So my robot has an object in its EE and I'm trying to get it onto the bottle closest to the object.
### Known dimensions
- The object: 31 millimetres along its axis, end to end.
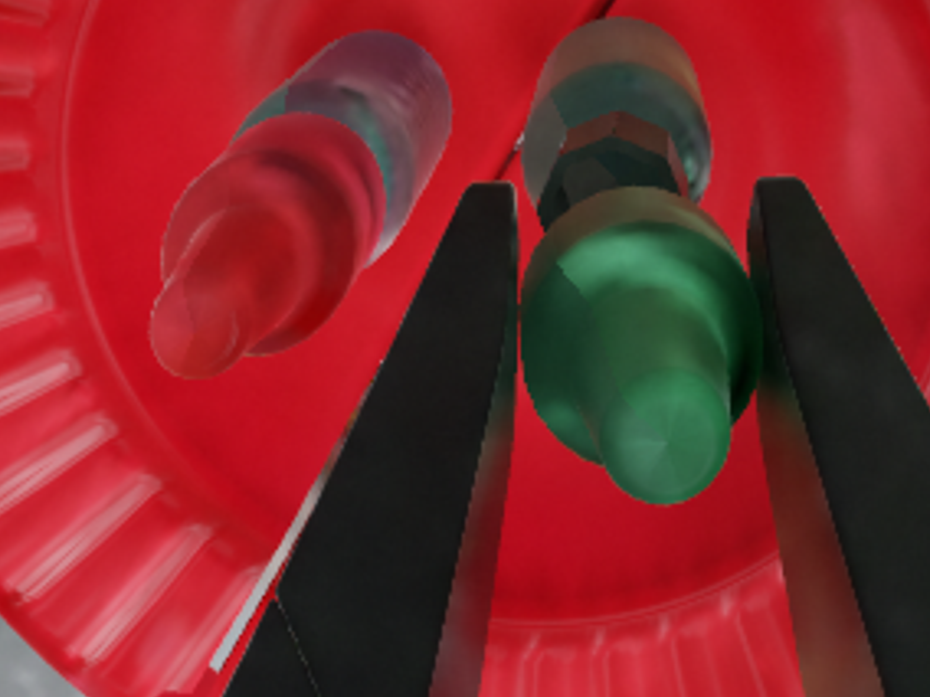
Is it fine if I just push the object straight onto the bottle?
Not yet. Swing the object's back end 3 deg to the left and 5 deg away from the viewer, pivoting on its leading end. Move the object 3 mm to the left and 1 mm toward the viewer. Then push it straight on.
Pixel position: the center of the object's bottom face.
(632, 296)
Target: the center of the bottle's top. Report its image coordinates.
(611, 210)
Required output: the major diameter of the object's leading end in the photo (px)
234 px
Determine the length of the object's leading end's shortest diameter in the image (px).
220 px
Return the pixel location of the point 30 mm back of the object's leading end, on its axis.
(644, 432)
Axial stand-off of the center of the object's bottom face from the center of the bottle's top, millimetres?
19 mm
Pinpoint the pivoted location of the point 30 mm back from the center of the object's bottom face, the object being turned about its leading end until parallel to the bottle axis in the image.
(614, 470)
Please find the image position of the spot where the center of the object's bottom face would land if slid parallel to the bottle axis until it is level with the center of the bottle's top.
(639, 227)
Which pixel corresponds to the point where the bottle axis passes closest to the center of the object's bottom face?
(599, 277)
